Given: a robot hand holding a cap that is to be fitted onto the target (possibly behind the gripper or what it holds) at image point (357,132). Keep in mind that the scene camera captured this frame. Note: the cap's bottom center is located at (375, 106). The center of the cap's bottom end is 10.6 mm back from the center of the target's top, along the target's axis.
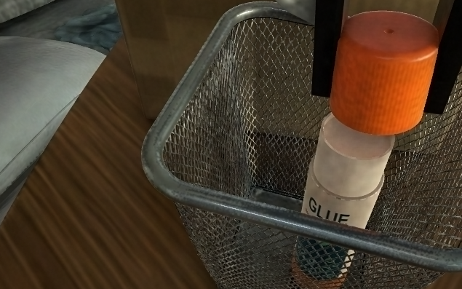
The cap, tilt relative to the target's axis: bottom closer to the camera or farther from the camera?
Closer

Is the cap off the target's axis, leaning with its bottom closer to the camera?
Yes

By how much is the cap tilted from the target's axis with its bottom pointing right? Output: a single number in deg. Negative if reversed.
5

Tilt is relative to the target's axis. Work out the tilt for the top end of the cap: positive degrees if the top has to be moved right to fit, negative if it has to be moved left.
+5°

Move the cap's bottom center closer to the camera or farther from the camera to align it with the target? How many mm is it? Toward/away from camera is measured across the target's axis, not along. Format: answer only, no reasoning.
Closer, 1.7 mm

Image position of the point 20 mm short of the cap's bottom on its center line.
(386, 46)

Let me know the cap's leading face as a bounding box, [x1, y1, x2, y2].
[329, 81, 422, 135]

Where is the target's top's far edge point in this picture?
(365, 108)

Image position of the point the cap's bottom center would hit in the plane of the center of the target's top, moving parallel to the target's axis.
(367, 130)

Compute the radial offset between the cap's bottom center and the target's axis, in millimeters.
3.3 mm
